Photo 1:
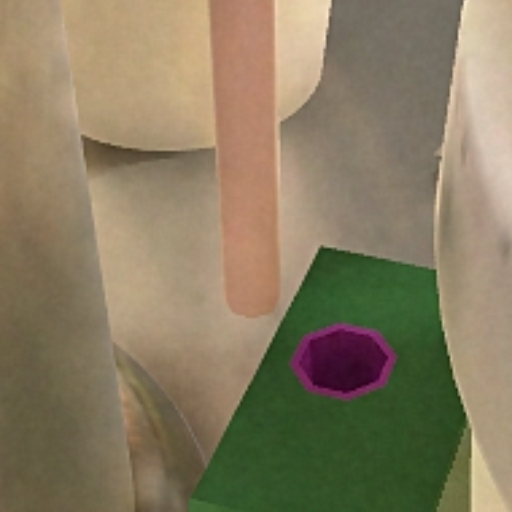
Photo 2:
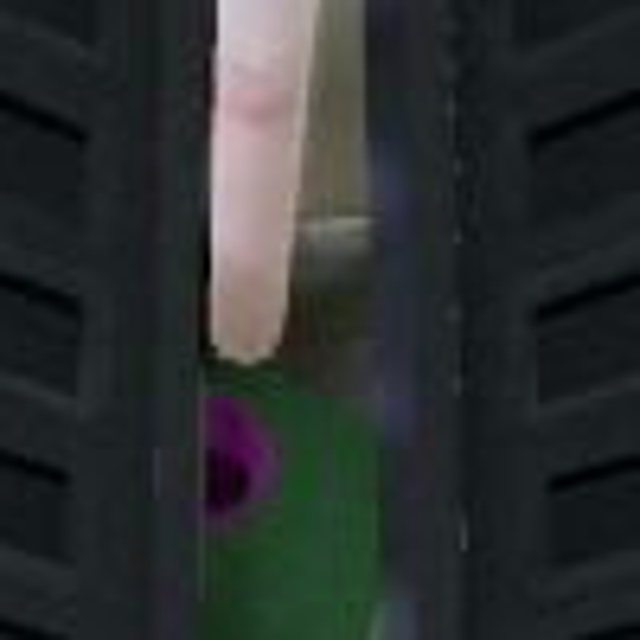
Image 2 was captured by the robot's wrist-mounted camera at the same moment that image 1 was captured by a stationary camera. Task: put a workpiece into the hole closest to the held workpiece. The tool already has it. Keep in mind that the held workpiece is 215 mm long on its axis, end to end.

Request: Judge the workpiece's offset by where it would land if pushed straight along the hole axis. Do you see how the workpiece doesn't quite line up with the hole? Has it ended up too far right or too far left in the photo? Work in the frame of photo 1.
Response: It's ended up too far left.
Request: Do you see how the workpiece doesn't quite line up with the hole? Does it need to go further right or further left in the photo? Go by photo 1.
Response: It needs to go further right.
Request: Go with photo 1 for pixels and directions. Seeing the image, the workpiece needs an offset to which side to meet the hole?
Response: The right
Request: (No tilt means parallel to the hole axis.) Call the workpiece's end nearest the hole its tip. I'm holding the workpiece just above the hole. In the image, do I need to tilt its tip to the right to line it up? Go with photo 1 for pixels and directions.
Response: Yes
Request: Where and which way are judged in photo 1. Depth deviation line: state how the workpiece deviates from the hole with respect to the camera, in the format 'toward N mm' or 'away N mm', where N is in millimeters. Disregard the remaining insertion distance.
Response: away 3.2 mm
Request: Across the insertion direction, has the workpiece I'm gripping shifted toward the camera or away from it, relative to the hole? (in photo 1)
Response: It has shifted away from the camera.
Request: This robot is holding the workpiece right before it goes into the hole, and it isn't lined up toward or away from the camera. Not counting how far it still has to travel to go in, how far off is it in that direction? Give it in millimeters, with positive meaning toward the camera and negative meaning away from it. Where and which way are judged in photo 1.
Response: -3.2 mm
